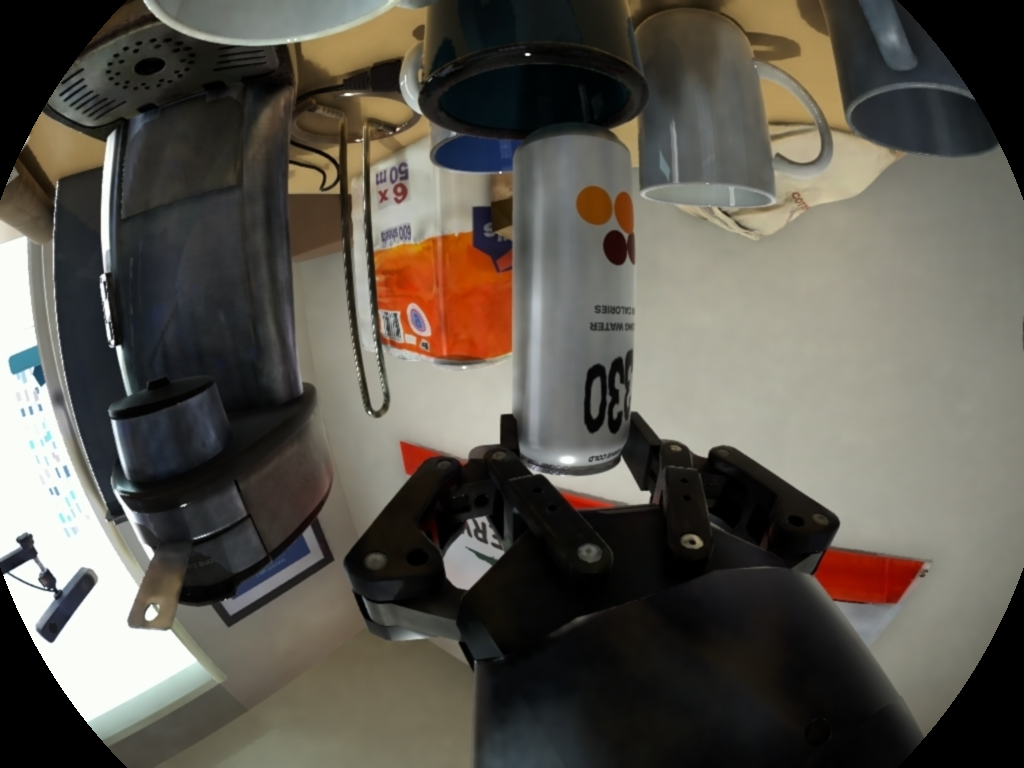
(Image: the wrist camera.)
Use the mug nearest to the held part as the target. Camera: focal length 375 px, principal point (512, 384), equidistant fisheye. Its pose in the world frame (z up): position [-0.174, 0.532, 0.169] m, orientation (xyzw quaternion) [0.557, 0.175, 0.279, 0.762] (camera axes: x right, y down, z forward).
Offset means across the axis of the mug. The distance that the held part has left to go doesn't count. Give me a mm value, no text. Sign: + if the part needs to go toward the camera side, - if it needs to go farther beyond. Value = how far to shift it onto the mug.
8

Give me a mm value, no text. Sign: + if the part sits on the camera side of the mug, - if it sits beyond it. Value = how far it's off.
-8

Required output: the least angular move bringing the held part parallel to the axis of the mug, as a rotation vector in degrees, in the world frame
[6, 7, 0]

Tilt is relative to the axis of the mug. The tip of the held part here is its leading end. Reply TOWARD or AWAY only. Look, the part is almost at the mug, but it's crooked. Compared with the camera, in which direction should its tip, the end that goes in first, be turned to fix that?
TOWARD

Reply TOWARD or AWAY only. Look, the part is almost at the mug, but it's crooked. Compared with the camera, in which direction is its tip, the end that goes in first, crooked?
AWAY

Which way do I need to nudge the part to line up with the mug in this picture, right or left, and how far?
Left, 16 mm

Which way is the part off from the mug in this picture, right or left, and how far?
Right, 16 mm

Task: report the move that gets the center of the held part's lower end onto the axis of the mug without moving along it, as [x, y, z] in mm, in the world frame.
[-17.0, -6.1, 0.0]

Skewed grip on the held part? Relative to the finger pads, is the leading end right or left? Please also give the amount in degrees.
1 deg left

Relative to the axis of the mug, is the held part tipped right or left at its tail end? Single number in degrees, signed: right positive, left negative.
-1

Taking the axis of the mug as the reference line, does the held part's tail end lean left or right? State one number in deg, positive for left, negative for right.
1

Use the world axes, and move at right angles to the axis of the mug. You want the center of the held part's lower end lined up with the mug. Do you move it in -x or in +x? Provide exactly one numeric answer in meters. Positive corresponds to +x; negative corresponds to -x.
-0.017
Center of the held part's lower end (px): (571, 144)
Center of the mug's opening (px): (533, 106)
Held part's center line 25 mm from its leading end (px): (573, 192)
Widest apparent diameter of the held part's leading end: 99 px
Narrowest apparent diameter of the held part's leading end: 42 px
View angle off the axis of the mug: 66 deg
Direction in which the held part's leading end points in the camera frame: [-0.01, -0.99, -0.16]
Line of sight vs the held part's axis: 63 deg

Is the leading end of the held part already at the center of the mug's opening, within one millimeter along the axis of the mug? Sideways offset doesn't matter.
No
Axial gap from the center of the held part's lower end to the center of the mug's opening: 0.018 m
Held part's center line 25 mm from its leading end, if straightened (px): (574, 194)
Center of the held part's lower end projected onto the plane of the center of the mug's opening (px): (569, 111)
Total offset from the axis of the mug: 0.018 m
